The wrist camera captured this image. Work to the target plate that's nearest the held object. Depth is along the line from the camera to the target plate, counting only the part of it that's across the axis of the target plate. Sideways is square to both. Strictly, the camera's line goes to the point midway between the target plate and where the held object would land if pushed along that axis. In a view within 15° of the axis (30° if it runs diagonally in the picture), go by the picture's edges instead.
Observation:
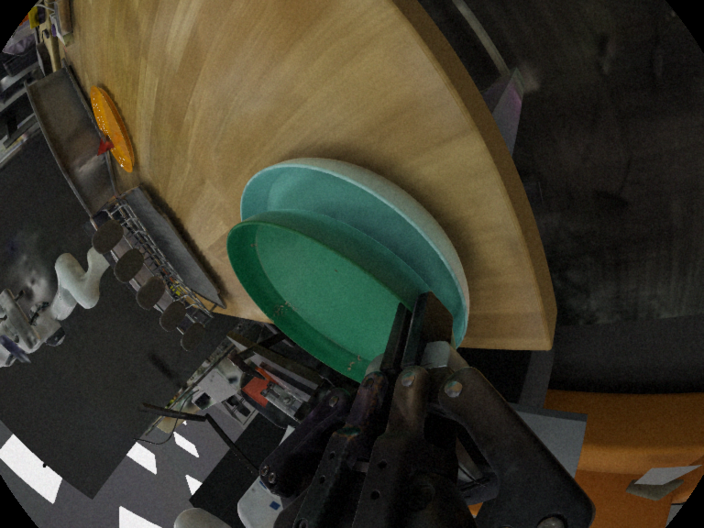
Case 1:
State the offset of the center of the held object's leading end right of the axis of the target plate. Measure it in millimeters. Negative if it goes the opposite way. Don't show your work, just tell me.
12.2
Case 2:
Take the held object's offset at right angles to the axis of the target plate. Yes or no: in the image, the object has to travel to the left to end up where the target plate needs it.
Yes
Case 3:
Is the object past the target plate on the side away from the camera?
Yes
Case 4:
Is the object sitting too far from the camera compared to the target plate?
Yes
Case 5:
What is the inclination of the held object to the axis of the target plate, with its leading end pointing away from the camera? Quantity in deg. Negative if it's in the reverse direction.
0
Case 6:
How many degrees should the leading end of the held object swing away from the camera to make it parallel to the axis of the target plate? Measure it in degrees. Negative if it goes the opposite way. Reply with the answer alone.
0
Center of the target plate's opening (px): (335, 286)
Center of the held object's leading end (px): (343, 304)
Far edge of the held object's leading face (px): (320, 330)
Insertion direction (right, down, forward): [0.53, -0.66, 0.54]
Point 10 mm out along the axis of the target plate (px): (327, 296)
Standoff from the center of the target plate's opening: 2.2 mm
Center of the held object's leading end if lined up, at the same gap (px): (334, 288)
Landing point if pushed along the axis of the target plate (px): (344, 302)
